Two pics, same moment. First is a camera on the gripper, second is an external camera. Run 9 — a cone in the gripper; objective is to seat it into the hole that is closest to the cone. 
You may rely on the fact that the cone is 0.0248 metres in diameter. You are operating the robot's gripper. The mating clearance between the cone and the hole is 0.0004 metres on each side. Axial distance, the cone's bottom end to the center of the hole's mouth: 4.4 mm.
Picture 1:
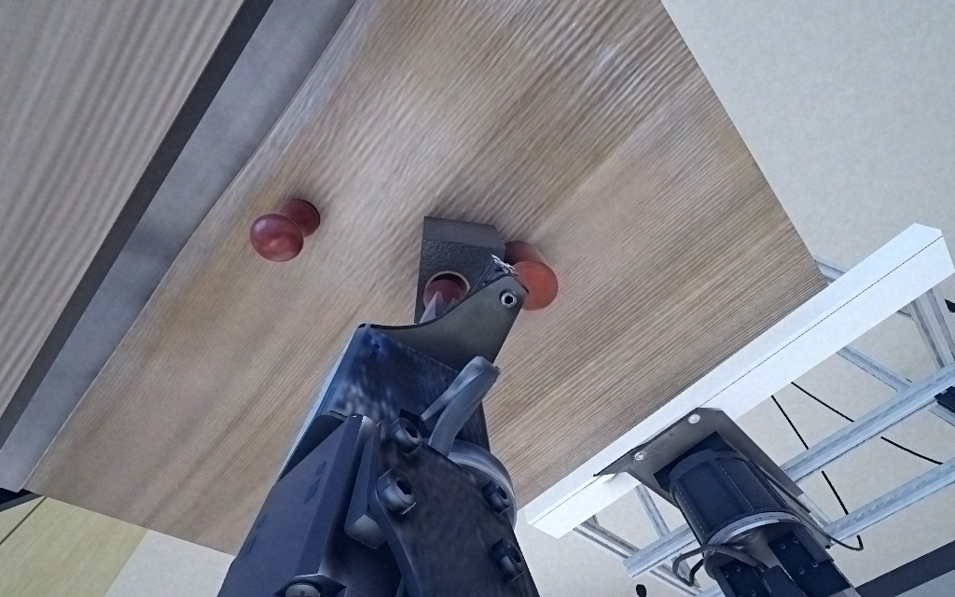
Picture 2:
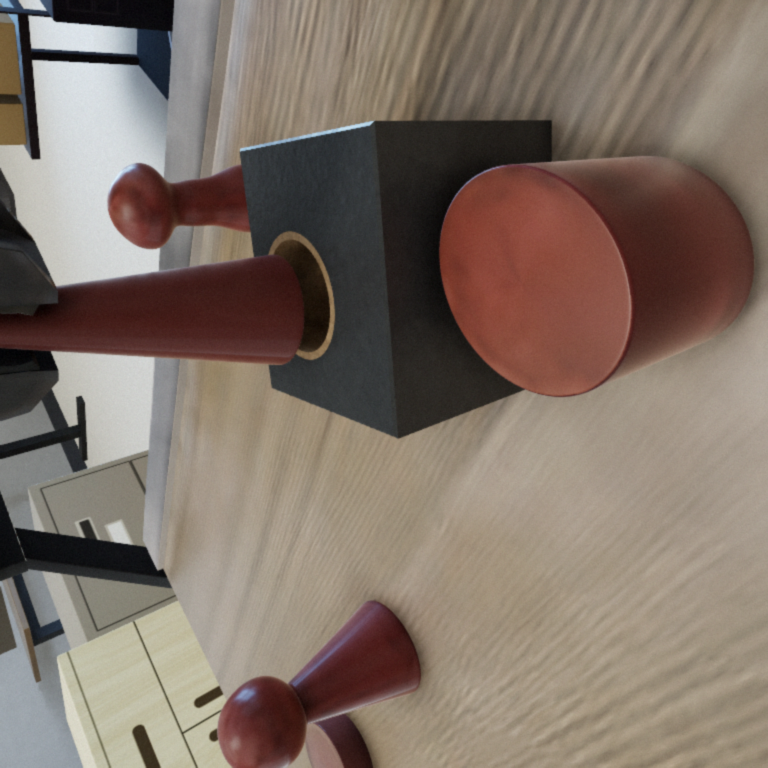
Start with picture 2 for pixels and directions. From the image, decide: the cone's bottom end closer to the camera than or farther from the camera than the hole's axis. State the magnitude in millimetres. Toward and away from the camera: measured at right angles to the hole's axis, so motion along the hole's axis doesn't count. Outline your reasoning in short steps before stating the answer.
Picture 2: leading end at (276, 310), hole at (297, 297)
Picture 1: leading end at (443, 298), hole at (447, 291)
Let g be the gap along the axis, d the offset away from picture 2's camera, and s the offset downward in picture 2
s ≈ 2.0 mm
In picture 2 it looks 5.3 mm out along the axis: 0.87 g + 0.5 d = 5.3
In picture 1 it looks -3.0 mm across the axis (right is positive): -1.0 d = -3.0
Solving: g = 4.4 mm, d = 3.0 mm
Final answer: 3.0 mm farther
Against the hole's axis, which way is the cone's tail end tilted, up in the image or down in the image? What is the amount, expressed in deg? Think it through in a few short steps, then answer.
Leading end at (276, 310)
50 mm back along its center line: (27, 320)
If it were straight, that would be at (34, 359)
The difference has a component of 39.5 px up in the image
At about 5.66 px/mm, that's 39.5 / 5.66 = 7.0 mm
Its tail end leans asin(7.0 / 50) = 8° that way, so its leading end points down in the image
Final answer: 8 deg up
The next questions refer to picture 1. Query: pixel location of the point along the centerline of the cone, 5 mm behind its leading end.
(443, 300)
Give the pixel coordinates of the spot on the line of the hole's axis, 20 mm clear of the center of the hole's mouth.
(448, 306)
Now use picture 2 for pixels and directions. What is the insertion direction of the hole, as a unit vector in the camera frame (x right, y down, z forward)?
[0.78, -0.25, 0.58]
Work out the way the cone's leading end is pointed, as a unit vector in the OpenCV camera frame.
[0.79, -0.11, 0.61]
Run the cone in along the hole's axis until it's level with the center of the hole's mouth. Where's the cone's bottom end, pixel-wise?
(293, 307)
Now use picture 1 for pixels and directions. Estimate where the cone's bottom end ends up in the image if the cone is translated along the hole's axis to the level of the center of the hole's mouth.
(443, 294)
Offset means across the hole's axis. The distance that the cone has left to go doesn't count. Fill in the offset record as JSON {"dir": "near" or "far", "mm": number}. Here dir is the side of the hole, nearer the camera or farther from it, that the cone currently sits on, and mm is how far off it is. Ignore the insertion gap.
{"dir": "far", "mm": 2.0}
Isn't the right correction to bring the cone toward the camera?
Yes
